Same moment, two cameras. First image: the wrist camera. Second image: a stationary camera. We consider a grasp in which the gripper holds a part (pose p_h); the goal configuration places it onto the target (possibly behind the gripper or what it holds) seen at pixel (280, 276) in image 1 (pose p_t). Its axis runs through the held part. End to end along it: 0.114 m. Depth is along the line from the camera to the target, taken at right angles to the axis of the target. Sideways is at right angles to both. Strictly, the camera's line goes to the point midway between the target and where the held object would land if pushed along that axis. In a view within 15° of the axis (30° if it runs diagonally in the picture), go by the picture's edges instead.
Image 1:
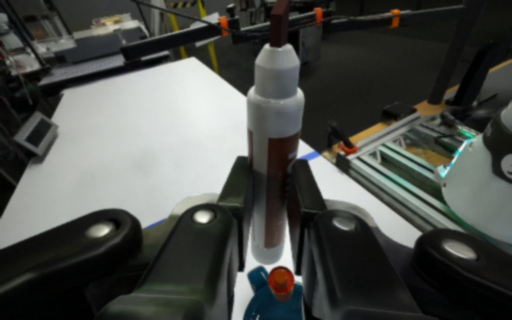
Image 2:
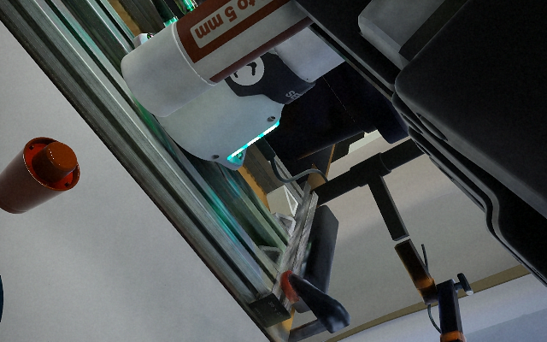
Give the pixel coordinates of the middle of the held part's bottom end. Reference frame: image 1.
x=267, y=249
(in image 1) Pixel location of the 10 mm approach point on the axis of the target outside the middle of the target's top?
x=279, y=269
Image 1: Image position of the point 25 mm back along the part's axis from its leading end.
x=268, y=223
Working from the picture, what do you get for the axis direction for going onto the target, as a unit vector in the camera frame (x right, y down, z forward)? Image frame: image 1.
[0.13, 0.76, 0.64]
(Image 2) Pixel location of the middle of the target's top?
x=63, y=155
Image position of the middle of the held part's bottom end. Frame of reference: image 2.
x=146, y=86
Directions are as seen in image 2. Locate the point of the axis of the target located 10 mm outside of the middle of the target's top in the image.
x=84, y=139
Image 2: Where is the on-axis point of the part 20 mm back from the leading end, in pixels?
x=208, y=45
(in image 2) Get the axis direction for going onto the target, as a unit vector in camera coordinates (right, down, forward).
[-0.79, 0.45, 0.41]
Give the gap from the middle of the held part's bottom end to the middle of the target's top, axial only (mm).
41.4
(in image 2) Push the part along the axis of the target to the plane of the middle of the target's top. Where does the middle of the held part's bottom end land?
x=51, y=161
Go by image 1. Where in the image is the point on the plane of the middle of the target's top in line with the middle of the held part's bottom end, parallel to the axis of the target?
x=273, y=279
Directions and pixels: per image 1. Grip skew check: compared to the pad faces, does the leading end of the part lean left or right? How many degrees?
0°
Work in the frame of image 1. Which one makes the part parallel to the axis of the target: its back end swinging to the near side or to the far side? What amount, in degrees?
1° to the far side
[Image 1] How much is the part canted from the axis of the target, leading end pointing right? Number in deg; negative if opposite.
-7
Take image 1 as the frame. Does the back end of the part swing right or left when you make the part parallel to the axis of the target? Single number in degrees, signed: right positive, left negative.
-7
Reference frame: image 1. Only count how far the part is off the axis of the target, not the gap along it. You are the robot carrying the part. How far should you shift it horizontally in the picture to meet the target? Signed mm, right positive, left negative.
+5.3 mm
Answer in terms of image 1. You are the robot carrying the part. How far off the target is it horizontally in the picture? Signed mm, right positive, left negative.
-5.3 mm
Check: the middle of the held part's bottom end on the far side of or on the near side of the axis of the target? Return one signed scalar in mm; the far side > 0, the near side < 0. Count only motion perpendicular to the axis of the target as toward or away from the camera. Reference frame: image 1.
-1.5
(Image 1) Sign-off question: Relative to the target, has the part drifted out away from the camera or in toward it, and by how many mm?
In toward the camera, 1.5 mm
